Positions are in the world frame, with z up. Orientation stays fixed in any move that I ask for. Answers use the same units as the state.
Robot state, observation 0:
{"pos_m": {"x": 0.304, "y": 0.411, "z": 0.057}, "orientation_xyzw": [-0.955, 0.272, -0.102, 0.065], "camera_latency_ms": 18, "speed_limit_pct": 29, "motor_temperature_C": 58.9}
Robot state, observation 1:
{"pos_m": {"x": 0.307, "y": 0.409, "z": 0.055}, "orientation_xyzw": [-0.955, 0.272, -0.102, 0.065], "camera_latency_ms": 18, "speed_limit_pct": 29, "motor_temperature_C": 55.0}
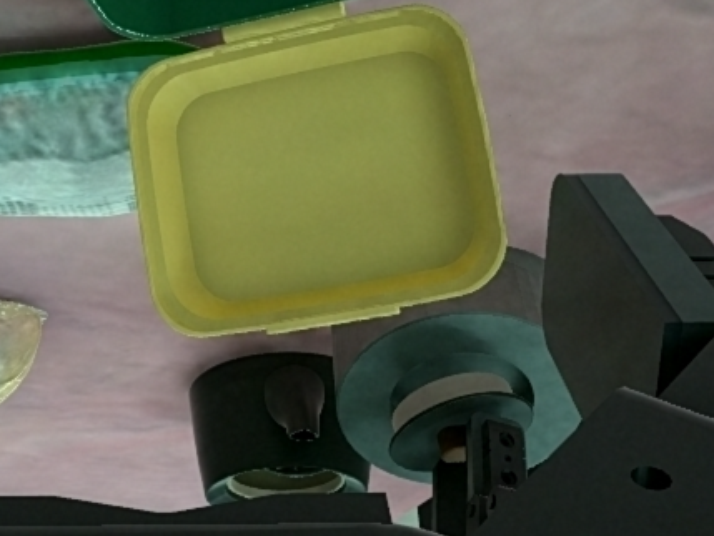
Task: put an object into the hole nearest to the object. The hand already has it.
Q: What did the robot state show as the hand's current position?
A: {"x": 0.307, "y": 0.409, "z": 0.055}
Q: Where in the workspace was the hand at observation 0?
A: {"x": 0.304, "y": 0.411, "z": 0.057}
